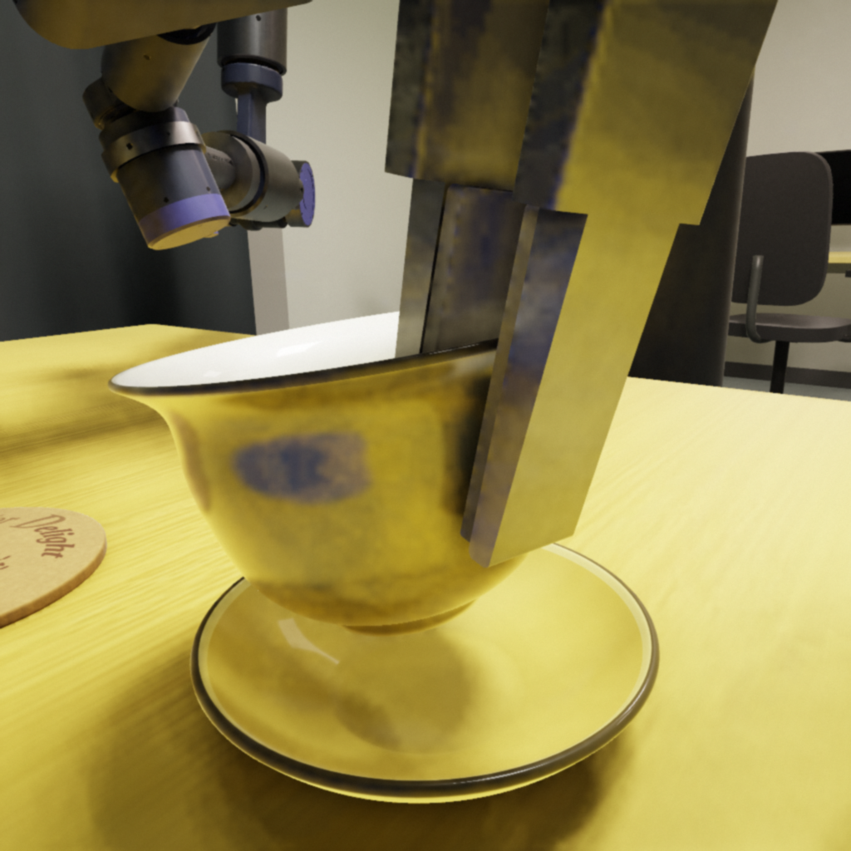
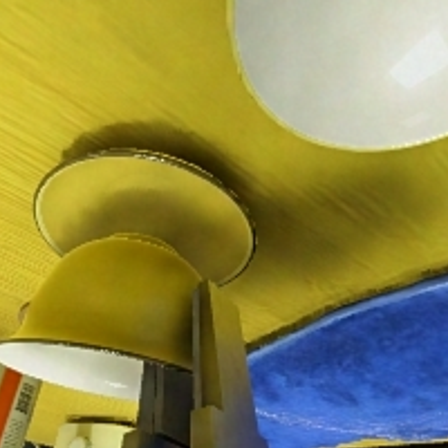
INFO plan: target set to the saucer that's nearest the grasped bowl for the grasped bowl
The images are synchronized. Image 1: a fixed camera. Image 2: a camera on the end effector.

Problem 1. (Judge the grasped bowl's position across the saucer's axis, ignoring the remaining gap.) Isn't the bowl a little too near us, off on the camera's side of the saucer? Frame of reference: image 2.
No
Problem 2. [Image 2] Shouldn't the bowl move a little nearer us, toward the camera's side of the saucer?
Yes
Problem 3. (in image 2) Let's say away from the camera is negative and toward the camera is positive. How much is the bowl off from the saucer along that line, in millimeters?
-3.8 mm
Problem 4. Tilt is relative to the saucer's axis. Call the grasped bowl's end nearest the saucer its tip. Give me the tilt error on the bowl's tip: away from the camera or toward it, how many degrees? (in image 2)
Toward the camera, 8°
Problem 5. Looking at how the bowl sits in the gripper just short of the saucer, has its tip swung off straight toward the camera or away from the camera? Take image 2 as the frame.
Its tip has swung 8° toward the camera.
